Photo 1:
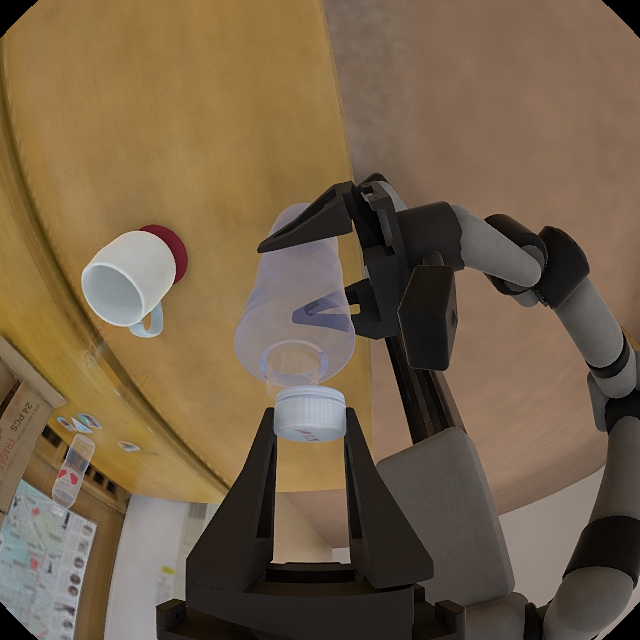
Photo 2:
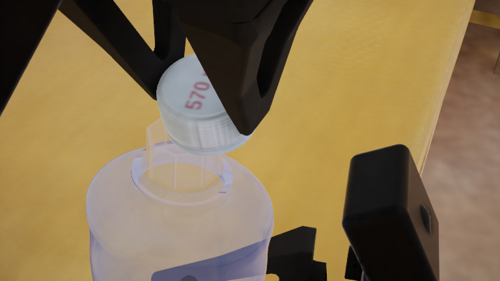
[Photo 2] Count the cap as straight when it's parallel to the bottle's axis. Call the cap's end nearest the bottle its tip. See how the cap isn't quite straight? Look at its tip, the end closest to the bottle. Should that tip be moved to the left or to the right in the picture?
Left
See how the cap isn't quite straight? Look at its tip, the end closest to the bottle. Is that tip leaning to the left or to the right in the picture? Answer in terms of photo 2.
Right
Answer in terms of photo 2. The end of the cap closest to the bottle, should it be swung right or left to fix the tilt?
It should be swung left.
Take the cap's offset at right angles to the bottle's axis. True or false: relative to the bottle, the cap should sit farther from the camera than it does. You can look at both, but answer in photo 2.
True
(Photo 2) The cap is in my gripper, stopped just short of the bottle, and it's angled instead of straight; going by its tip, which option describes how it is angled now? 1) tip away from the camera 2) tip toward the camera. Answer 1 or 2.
1
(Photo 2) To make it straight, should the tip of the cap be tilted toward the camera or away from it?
The tip should be tilted 14.7° toward the camera.
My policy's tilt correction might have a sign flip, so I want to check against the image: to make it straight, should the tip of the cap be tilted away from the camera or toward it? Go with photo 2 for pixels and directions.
The tip should be tilted toward the camera.
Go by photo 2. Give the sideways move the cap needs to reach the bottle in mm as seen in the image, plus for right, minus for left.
-9.3 mm
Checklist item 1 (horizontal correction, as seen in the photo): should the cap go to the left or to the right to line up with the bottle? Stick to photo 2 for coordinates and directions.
Left
